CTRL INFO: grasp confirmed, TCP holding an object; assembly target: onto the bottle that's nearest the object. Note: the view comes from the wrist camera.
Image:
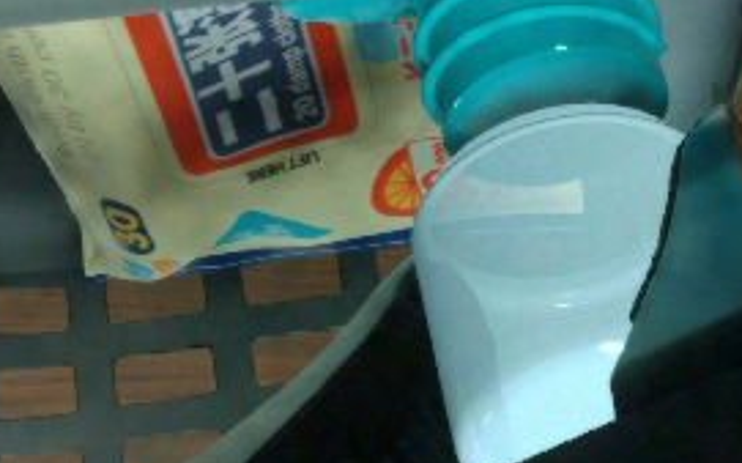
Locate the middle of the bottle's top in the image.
(558, 126)
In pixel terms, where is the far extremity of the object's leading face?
(579, 272)
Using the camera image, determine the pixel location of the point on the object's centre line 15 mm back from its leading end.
(587, 304)
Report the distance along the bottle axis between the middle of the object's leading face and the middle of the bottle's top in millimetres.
9.0 mm
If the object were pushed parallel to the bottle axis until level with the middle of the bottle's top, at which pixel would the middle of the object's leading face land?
(544, 130)
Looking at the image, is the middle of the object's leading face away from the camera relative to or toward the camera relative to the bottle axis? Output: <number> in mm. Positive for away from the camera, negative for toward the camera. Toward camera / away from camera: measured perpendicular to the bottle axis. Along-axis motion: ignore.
0.2
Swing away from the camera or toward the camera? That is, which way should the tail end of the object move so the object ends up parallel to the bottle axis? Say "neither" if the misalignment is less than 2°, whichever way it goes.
Away
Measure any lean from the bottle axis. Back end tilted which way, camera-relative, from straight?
Toward the camera.
